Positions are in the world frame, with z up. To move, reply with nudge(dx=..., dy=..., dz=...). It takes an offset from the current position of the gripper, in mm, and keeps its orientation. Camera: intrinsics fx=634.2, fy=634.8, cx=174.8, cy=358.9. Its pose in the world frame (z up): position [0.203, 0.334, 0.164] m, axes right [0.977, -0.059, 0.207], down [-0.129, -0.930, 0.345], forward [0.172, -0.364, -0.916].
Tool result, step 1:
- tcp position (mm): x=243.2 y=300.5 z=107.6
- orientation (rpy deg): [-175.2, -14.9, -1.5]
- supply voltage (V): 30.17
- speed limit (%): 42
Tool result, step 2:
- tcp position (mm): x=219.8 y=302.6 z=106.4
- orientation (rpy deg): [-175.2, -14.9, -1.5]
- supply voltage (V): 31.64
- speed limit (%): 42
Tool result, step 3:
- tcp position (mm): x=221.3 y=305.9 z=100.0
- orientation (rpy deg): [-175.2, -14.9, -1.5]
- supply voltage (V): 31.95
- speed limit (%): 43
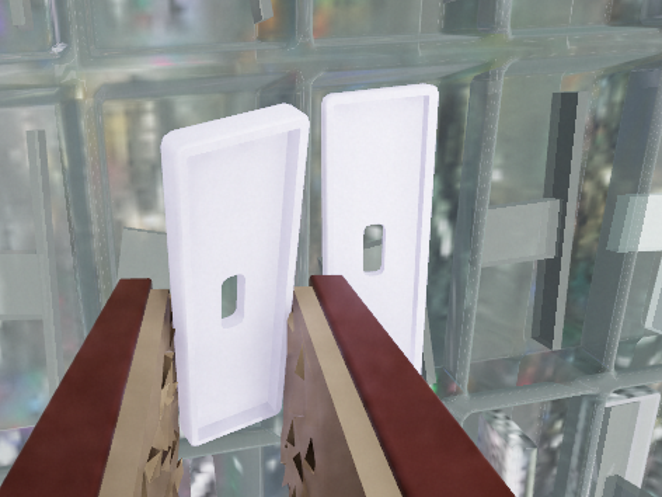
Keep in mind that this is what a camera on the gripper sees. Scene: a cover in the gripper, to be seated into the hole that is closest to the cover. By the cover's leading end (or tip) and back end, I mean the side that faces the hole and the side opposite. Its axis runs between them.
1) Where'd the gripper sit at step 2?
x=219.8 y=302.6 z=106.4

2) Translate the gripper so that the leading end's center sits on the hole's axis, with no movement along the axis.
nudge(dx=0.3, dy=-0.5, dz=0.0)
